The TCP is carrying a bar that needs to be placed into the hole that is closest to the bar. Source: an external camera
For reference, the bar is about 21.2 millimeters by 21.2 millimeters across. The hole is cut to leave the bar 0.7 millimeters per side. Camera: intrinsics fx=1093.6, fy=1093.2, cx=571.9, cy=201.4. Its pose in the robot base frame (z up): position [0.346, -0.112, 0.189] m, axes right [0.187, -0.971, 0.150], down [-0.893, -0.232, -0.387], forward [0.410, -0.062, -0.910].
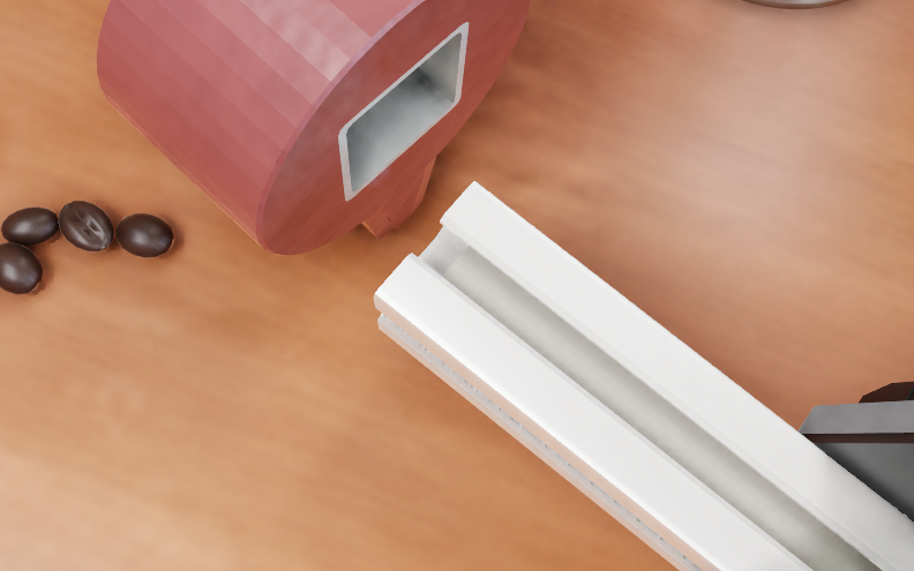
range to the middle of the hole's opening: 16.3 cm
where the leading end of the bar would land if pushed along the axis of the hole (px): [340, 179]
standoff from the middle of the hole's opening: 17.1 mm
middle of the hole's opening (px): [405, 115]
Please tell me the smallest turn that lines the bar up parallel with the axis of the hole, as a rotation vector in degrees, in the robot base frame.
[-1, 1, -4]
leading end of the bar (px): [425, 257]
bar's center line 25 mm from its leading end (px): [564, 366]
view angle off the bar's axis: 79.7°
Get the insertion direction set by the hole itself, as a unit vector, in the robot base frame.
[0.51, 0.86, 0.00]
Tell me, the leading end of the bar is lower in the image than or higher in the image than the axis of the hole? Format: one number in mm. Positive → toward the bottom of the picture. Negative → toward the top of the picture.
13.3
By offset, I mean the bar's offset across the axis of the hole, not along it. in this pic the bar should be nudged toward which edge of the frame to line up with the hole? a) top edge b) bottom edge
a
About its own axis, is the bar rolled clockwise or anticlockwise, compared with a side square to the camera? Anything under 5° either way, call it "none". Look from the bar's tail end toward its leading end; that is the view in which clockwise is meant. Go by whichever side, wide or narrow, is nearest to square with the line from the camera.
clockwise
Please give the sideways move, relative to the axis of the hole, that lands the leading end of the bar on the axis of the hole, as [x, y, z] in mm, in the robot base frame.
[11.3, -6.6, 2.6]
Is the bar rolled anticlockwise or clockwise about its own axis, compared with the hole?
anticlockwise
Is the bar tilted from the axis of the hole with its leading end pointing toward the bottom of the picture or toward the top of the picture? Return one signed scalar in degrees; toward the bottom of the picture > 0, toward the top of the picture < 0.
3.9
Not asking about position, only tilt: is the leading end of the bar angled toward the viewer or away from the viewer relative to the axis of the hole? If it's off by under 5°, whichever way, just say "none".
none
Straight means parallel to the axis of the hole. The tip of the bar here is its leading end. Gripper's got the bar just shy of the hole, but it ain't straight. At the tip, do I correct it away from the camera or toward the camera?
Away
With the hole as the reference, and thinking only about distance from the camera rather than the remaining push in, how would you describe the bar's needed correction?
Further from the camera
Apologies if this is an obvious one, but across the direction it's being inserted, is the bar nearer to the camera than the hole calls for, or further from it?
nearer
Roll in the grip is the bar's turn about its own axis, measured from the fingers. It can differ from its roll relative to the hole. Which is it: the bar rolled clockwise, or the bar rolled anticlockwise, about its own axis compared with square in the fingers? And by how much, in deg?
2.1° anticlockwise
